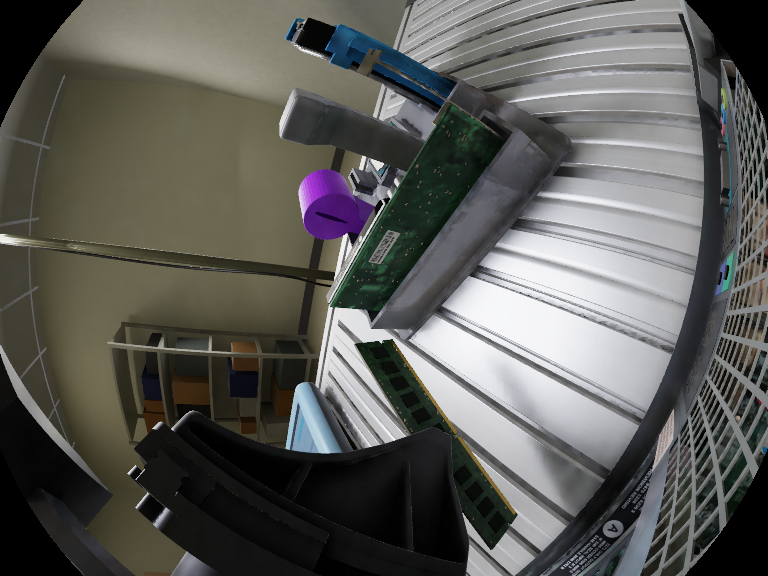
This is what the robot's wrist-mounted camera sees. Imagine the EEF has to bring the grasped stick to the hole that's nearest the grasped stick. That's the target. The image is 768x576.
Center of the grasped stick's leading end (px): (374, 341)
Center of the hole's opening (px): (331, 217)
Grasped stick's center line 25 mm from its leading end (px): (395, 375)
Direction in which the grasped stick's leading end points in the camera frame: [-0.50, -0.68, 0.54]
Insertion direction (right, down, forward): [-0.31, -0.74, 0.60]
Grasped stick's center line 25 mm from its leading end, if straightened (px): (387, 378)
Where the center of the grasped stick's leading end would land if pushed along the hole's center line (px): (332, 217)

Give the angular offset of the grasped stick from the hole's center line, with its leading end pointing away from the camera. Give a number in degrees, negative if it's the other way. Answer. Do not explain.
-1.8

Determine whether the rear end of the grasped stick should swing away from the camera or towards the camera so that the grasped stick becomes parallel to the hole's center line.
Towards
